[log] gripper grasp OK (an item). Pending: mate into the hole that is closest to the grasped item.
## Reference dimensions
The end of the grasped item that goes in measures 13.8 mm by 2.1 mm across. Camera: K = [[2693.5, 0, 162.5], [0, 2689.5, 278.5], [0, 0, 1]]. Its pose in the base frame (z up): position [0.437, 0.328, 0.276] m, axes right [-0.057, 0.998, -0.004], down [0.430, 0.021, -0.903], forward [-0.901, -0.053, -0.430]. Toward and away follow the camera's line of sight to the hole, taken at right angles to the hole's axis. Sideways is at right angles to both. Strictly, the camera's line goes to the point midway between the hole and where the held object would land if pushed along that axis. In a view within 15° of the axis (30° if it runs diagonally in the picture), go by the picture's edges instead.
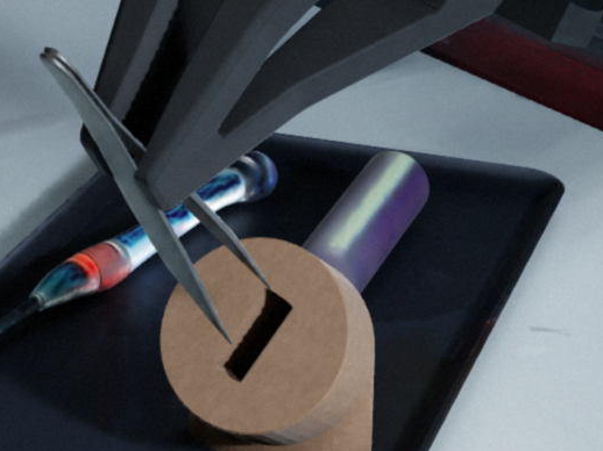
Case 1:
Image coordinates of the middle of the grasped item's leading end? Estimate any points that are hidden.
(250, 315)

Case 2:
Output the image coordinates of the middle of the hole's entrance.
(252, 335)

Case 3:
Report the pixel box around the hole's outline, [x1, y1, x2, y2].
[212, 286, 293, 383]

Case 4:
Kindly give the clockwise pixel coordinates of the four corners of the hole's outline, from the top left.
(266, 286), (293, 306), (239, 383), (212, 363)

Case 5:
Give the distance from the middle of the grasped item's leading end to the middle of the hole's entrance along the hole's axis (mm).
12.0

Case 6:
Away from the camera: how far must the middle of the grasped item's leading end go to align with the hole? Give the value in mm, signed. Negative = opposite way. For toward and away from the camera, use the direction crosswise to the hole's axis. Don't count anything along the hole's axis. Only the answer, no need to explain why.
2.1

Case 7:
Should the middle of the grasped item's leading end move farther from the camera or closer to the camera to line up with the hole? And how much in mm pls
2.1 mm farther

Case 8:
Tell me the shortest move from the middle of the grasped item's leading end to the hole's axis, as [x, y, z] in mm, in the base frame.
[0.3, -3.2, -2.0]

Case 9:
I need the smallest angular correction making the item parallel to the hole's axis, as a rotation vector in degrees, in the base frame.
[5, 7, -3]

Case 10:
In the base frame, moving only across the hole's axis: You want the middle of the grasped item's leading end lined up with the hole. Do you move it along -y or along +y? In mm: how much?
3.2 mm -y

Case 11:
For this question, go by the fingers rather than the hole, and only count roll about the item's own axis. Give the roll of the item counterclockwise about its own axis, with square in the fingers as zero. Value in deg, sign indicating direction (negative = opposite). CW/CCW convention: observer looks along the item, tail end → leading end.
-3

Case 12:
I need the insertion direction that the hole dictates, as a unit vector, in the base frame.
[-0.78, 0.29, -0.56]

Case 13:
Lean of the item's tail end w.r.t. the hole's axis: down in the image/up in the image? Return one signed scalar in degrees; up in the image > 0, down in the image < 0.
9

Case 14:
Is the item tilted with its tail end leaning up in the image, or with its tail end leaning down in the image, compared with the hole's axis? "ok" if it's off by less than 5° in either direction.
up

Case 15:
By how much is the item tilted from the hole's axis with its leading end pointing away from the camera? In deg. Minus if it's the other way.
1

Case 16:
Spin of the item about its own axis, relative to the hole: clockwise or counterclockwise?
counterclockwise

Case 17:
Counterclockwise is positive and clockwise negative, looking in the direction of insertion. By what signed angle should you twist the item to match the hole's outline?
-3°
